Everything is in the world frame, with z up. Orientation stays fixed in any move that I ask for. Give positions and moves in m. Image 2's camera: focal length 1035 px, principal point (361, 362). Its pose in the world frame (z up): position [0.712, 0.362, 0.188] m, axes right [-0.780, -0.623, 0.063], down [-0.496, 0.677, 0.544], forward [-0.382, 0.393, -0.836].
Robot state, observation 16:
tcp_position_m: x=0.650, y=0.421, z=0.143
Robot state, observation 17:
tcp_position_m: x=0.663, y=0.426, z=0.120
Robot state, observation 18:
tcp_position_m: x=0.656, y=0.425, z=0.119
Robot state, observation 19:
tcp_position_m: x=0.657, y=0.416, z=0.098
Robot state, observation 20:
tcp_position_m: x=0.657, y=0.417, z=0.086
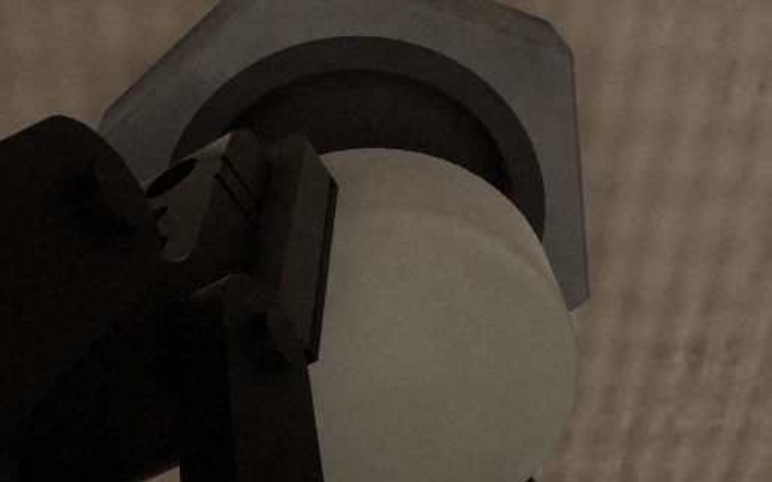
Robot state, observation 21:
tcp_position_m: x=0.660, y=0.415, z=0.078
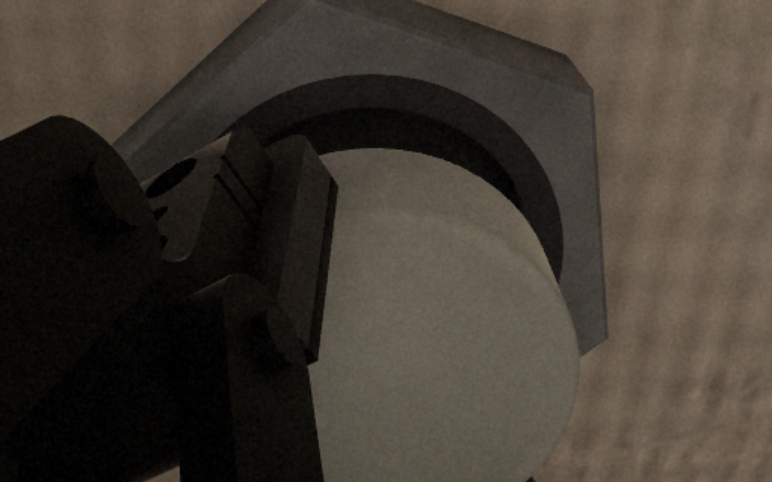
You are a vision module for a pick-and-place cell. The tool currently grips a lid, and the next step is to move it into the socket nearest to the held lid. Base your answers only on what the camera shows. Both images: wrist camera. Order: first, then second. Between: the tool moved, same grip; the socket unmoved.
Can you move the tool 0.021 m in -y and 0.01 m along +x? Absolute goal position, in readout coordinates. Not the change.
x=0.670, y=0.394, z=0.078
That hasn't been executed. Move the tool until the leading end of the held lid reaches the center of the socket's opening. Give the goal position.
x=0.656, y=0.418, z=0.055
